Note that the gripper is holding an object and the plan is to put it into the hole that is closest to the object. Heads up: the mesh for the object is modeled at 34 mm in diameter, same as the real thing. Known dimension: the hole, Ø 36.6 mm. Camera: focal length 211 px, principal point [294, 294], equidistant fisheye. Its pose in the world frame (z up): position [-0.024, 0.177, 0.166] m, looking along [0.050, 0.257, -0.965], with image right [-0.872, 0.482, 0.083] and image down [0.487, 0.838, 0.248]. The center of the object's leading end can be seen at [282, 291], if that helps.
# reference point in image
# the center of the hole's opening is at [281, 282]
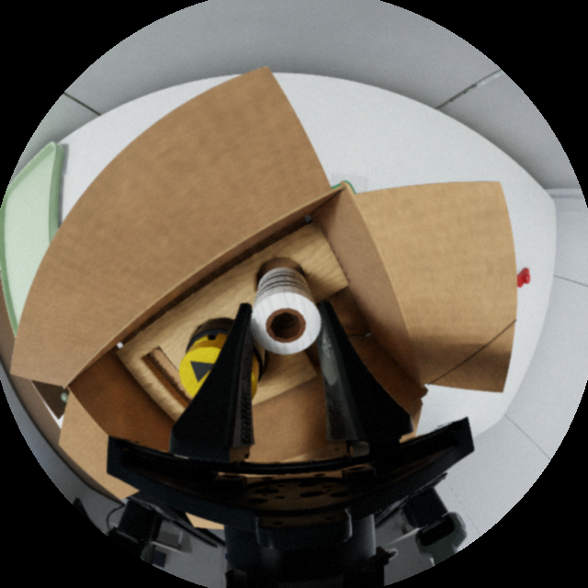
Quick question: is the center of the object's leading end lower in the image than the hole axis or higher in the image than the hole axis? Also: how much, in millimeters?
4.3 mm lower
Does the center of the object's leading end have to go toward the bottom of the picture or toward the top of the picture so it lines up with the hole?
up
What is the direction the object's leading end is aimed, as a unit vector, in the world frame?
[-0.06, -0.10, -0.99]
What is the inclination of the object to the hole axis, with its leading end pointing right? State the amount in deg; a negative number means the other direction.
0
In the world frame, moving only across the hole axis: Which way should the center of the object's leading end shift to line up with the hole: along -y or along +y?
-y
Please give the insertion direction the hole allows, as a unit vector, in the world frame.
[0.00, 0.00, -1.00]
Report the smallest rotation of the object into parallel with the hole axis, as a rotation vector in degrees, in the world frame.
[6, -4, 0]
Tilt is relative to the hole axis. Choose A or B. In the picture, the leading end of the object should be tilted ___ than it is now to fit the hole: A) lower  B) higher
A
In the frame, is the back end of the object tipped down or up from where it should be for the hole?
down
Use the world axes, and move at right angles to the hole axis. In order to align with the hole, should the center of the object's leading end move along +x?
no
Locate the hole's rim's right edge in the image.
[308, 282]
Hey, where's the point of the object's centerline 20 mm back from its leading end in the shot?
[283, 304]
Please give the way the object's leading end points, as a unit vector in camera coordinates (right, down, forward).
[-0.08, -0.36, 0.93]
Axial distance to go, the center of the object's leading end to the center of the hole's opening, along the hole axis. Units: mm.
Hard to tell when looking along the axis: roughly 0 to 16 mm. A side view would settle it.
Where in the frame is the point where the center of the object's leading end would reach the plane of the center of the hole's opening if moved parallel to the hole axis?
[282, 288]
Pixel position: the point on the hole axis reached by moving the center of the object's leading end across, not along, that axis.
[281, 285]
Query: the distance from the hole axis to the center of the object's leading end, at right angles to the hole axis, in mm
4.4
